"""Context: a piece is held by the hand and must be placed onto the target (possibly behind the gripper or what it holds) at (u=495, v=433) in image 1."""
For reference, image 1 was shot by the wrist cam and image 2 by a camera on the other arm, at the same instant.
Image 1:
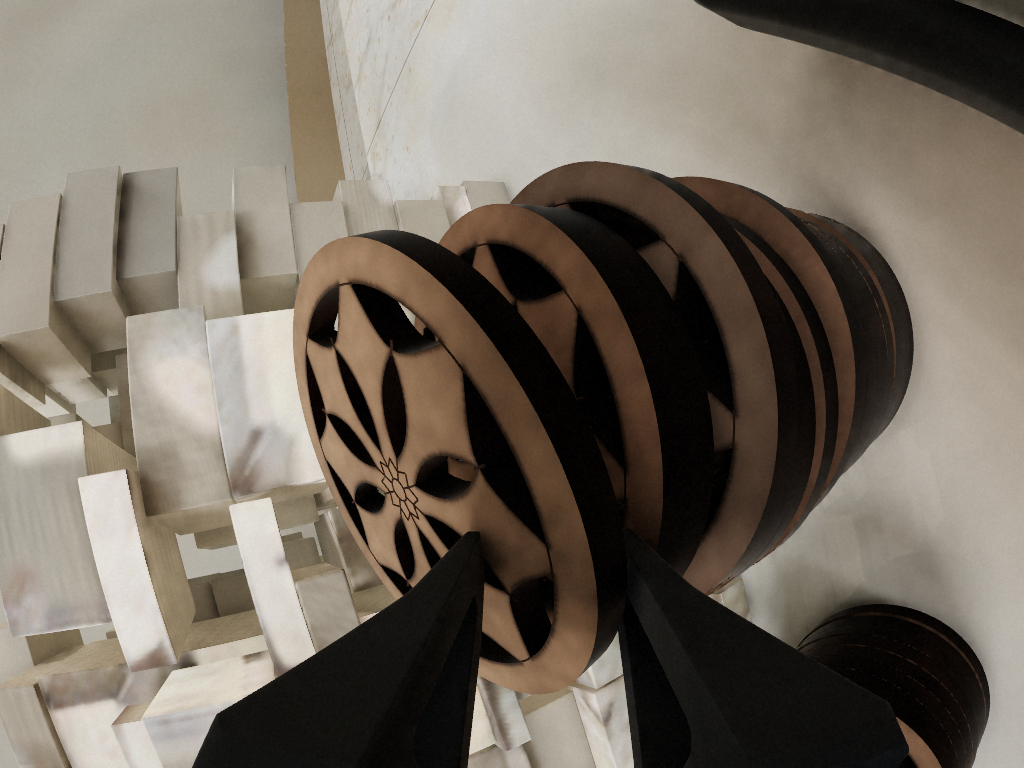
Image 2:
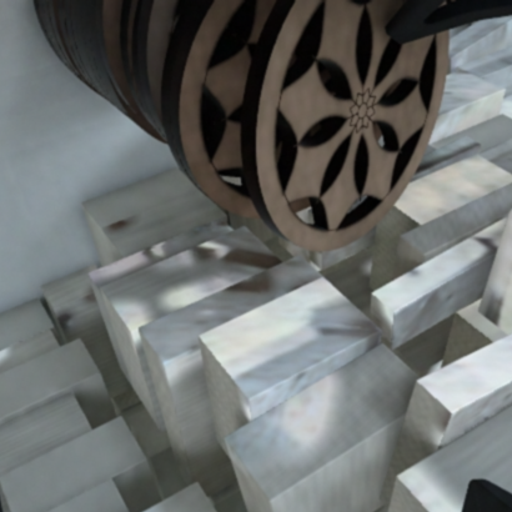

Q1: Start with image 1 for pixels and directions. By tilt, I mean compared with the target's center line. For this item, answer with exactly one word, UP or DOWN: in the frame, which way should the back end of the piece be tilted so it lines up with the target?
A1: UP

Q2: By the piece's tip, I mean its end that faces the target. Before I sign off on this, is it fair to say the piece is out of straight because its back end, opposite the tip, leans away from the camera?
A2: No

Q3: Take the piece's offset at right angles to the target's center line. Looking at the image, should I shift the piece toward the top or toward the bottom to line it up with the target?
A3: Shift it toward the top of the image.

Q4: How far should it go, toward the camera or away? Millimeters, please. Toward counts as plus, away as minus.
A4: -1.4 mm
